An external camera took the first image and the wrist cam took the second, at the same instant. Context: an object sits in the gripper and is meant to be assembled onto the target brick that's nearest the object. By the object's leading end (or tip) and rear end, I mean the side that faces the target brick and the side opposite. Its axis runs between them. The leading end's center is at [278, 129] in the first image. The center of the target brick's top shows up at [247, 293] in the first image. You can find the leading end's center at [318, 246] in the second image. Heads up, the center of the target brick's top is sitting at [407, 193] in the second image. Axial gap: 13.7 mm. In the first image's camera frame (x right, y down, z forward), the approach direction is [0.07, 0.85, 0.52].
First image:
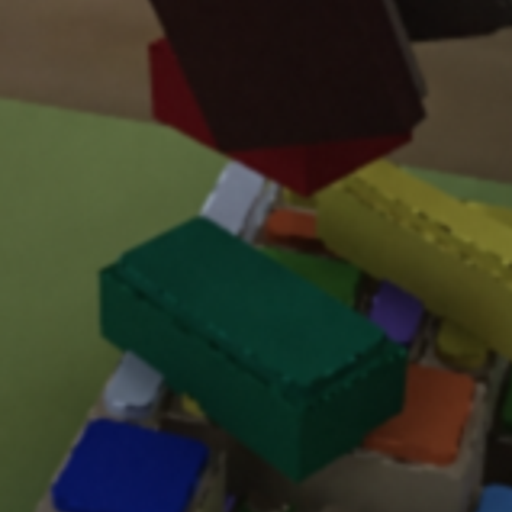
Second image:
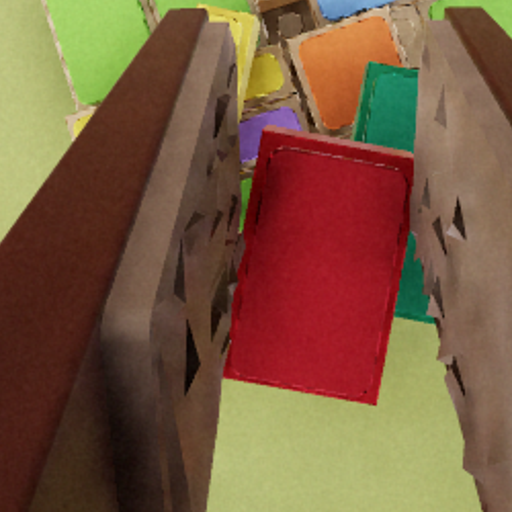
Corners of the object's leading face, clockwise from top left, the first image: [152, 118], [255, 69], [411, 141], [305, 199]
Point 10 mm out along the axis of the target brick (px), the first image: [249, 218]
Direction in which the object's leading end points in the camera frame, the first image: [0.12, 0.86, 0.49]
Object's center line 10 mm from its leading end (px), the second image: [319, 268]
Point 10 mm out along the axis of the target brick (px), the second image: [418, 201]
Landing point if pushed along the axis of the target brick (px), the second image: [317, 228]
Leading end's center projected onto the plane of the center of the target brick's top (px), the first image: [275, 231]

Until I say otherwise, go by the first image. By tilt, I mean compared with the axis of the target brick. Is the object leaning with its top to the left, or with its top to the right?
Top to the left

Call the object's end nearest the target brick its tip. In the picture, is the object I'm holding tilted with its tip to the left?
No

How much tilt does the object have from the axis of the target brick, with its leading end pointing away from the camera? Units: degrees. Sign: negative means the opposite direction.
-1

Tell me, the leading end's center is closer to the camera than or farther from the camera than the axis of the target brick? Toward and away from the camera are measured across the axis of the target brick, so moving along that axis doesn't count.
Farther

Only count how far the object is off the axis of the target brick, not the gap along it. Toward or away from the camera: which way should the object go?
Toward the camera

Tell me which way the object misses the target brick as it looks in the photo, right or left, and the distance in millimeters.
Right, 2.8 millimeters

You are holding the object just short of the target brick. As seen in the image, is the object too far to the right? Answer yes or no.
Yes
